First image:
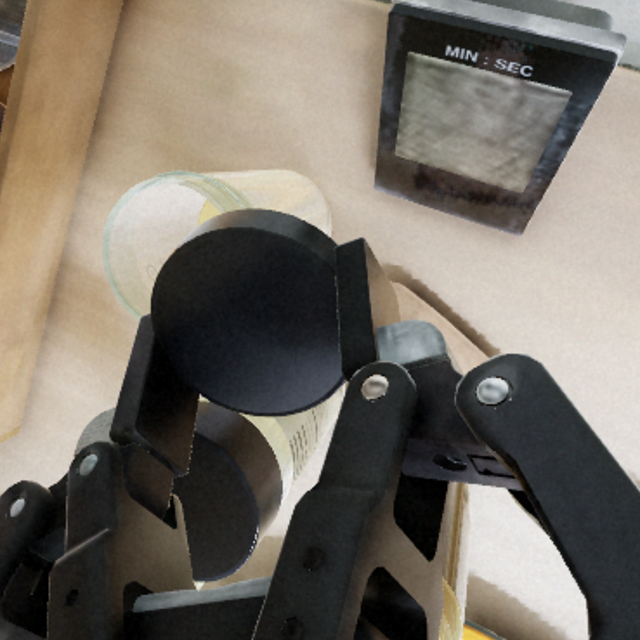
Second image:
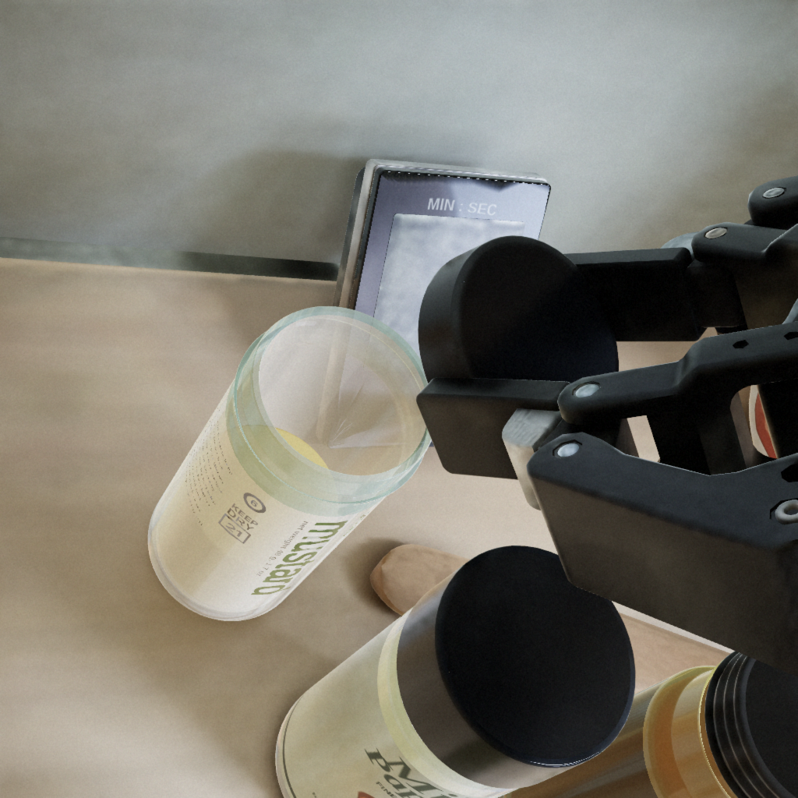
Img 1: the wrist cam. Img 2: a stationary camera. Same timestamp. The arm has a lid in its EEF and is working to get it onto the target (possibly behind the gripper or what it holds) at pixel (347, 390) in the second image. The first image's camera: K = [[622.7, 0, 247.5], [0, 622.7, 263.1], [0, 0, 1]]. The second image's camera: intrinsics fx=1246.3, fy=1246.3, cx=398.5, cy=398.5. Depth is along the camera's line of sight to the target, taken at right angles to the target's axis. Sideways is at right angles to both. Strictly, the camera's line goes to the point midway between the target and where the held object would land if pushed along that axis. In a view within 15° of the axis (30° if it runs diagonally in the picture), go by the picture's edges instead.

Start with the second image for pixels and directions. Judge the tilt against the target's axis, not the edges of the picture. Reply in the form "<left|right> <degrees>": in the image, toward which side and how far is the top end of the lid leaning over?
right 16
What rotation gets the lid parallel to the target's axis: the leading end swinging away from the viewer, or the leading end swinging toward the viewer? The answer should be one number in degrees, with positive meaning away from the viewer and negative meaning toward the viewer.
0
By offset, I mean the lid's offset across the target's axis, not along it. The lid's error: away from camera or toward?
Away from the camera.
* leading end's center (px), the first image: (262, 305)
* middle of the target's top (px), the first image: (168, 256)
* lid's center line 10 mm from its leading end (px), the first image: (252, 324)
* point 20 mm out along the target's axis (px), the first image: (130, 268)
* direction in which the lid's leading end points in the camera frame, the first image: [0.25, -0.41, 0.88]
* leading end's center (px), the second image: (505, 354)
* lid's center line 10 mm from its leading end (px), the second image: (533, 342)
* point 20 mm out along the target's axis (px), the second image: (380, 348)
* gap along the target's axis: 14 mm
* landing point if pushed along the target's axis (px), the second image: (478, 382)
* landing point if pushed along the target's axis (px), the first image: (280, 293)
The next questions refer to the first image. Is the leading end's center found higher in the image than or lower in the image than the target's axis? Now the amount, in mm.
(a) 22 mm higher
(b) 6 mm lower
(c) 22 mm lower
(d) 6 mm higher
c
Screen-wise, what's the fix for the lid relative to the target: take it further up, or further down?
Take it further up on the screen.
